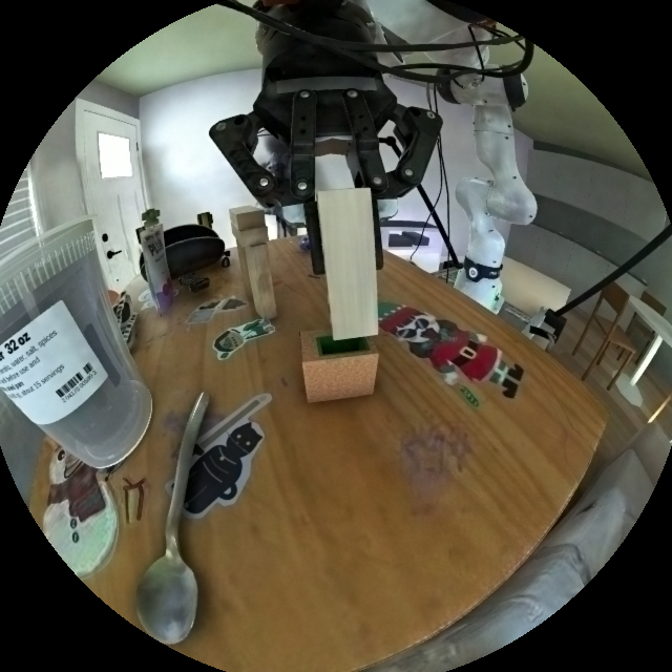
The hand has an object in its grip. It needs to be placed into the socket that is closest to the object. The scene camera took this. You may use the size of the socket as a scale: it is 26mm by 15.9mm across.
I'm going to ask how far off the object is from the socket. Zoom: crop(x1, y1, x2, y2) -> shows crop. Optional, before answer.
crop(240, 130, 520, 410)
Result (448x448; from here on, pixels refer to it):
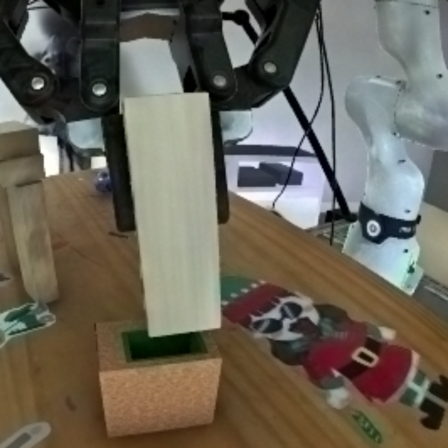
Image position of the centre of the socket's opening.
(163, 342)
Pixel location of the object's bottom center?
(182, 324)
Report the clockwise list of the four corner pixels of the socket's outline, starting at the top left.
(126, 333), (191, 326), (202, 351), (131, 360)
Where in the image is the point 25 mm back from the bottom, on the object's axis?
(176, 254)
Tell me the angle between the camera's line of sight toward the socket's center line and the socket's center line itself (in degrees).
51
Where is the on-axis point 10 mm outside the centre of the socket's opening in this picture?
(163, 320)
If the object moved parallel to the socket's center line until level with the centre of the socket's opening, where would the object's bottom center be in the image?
(180, 350)
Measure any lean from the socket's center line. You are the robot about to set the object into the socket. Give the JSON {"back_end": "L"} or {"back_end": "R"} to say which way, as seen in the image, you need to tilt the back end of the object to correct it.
{"back_end": "R"}
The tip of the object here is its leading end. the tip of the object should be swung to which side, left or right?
left
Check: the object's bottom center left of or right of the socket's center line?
right
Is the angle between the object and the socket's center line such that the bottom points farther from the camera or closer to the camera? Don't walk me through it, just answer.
closer
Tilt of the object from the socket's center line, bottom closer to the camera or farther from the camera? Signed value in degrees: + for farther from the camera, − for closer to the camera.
-10
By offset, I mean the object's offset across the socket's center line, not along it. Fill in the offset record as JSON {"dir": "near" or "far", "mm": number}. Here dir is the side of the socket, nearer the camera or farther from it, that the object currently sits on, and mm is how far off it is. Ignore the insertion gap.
{"dir": "near", "mm": 4.6}
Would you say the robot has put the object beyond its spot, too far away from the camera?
No
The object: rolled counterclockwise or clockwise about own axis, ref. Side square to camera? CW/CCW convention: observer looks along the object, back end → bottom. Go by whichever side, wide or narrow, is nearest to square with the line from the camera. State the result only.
counterclockwise
